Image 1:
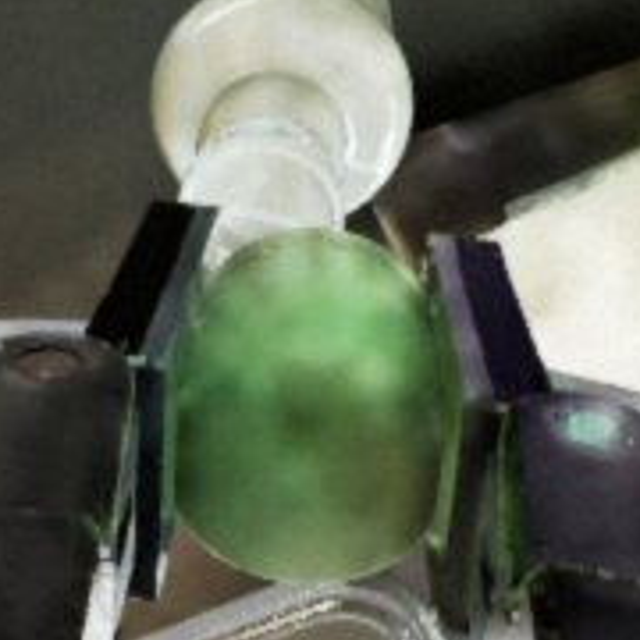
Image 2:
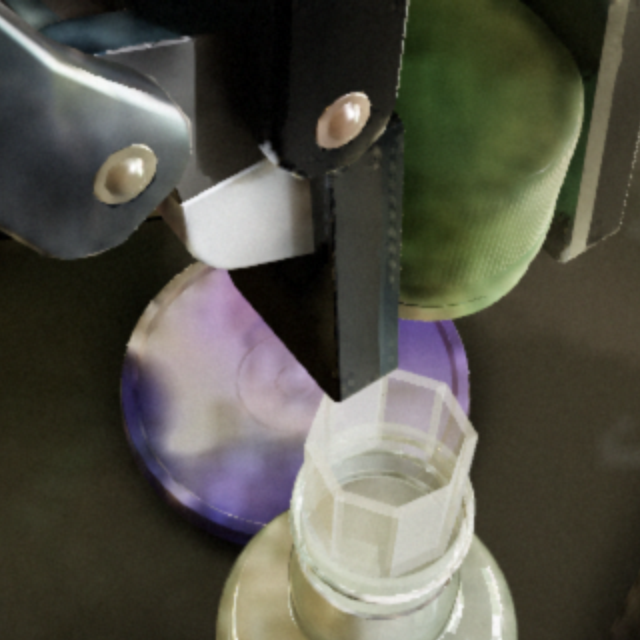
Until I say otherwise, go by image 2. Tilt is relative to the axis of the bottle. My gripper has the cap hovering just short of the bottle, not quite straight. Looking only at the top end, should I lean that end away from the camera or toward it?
Away from the camera.
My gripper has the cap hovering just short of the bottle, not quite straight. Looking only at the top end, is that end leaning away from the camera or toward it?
Toward the camera.
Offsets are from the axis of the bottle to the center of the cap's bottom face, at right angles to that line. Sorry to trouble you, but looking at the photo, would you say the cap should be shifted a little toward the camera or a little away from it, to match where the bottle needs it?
toward
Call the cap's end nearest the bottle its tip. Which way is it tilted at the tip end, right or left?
left
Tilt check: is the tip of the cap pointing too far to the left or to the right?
left
